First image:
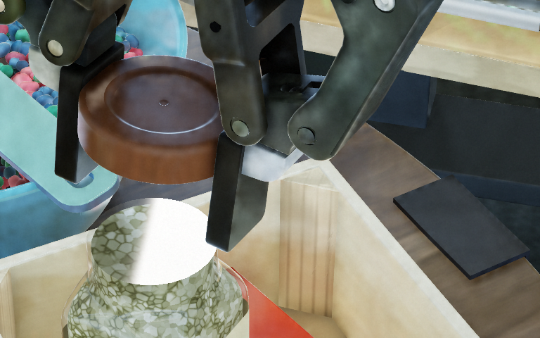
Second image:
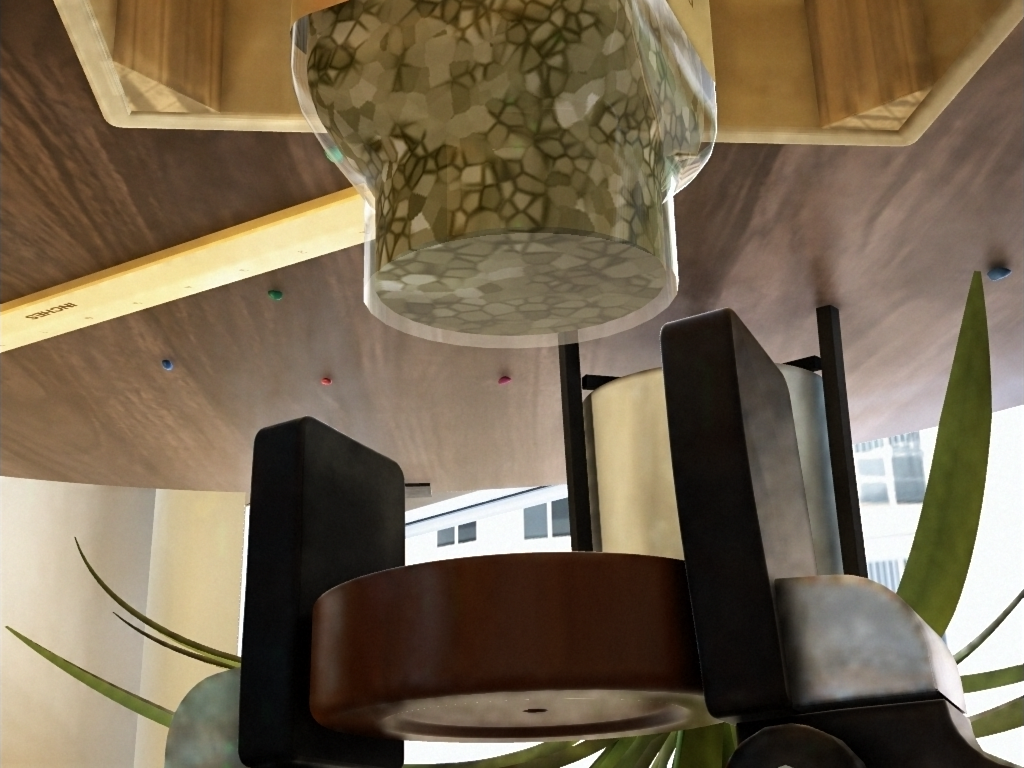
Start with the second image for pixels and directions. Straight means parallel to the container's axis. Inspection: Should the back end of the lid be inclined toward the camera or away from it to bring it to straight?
The back end should be inclined 5.7° away from the camera.
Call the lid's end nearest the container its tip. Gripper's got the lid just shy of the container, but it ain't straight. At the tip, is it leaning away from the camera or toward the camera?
Away
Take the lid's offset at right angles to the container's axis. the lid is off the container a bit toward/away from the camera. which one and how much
toward, 4.0 mm
